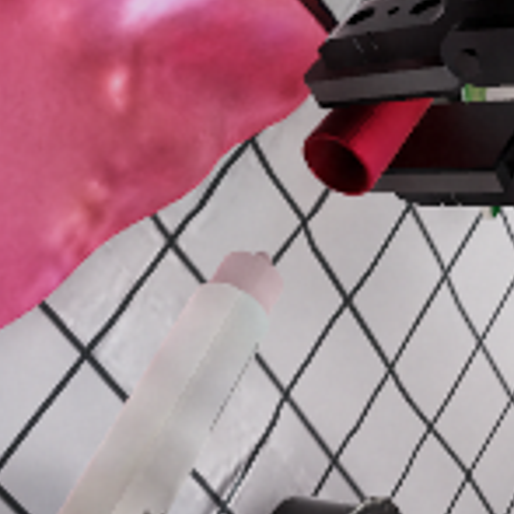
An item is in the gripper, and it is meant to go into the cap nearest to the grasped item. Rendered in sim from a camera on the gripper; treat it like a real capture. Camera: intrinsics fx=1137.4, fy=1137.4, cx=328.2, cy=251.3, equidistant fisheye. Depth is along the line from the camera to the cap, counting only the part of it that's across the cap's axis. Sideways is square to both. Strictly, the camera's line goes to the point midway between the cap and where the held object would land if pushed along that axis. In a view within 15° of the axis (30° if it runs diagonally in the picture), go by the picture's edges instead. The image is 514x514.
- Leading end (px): (265, 253)
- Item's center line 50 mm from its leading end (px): (144, 460)
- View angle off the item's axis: 51°
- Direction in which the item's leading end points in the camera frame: [0.36, -0.67, 0.65]
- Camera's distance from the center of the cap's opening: 22.5 cm
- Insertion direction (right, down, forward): [0.51, -0.68, 0.53]
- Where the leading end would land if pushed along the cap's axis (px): (330, 172)
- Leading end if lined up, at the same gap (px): (271, 248)

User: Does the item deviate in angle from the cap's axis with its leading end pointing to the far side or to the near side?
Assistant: Far side

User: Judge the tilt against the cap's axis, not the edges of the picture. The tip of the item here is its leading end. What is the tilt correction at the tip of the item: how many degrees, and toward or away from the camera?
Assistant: 9° toward the camera

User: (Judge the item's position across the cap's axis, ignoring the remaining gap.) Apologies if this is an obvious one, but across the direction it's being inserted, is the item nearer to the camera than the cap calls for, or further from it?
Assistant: further

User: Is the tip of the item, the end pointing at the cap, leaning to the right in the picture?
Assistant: No

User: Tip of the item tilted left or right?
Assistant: Left
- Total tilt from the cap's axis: 11°
